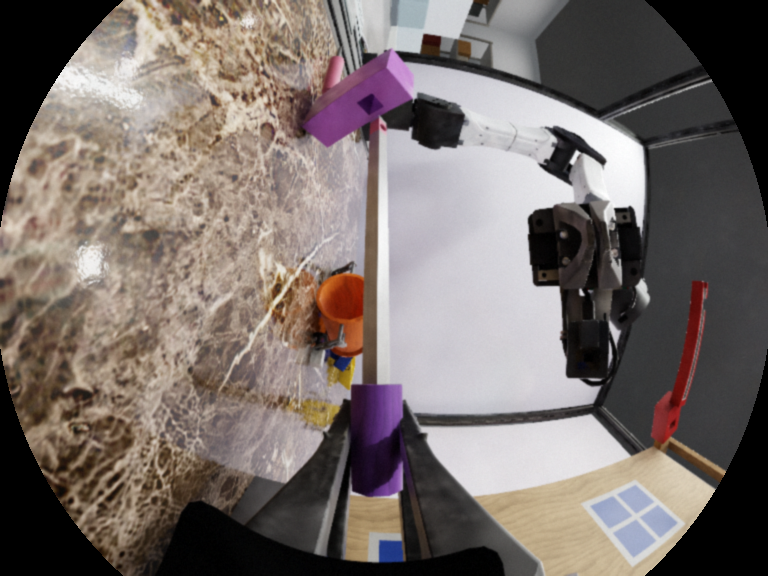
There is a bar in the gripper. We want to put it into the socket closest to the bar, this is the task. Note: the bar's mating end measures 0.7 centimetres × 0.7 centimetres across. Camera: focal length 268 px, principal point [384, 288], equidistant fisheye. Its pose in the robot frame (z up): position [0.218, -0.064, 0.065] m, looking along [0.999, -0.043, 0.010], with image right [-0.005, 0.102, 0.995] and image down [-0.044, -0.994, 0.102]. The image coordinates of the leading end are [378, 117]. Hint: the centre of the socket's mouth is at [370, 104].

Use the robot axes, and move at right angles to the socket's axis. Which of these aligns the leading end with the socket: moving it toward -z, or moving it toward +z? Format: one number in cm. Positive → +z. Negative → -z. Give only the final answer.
-0.53
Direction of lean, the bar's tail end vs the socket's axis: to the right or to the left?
Right
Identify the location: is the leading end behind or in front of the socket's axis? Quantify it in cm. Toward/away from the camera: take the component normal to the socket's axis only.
Behind, 0.71 cm
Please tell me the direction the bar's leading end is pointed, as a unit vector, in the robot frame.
[0.40, 0.91, -0.10]
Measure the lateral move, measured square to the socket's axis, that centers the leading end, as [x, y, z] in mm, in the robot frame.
[-7.4, 3.2, -5.3]
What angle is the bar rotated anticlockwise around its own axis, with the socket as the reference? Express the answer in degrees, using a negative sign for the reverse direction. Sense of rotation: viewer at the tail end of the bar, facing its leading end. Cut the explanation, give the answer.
2
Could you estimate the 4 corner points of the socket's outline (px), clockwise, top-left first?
[356, 102], [371, 93], [384, 106], [368, 115]
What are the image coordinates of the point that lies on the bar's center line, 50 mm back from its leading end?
[377, 171]
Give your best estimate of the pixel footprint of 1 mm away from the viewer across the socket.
1.3
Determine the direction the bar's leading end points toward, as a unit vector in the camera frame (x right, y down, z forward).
[0.00, -0.93, 0.36]
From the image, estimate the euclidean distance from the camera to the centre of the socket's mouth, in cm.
17.2 cm
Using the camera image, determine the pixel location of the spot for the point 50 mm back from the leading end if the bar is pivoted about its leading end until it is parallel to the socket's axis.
[367, 171]
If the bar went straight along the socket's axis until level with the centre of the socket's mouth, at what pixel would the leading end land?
[378, 115]
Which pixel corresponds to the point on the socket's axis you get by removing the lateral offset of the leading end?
[369, 106]
